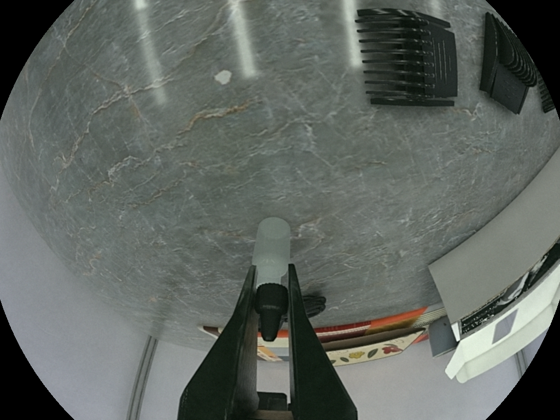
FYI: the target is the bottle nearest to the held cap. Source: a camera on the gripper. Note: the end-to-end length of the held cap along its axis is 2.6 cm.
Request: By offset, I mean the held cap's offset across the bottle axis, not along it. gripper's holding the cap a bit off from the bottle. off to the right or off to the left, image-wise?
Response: to the right

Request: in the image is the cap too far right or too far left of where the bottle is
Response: too far right
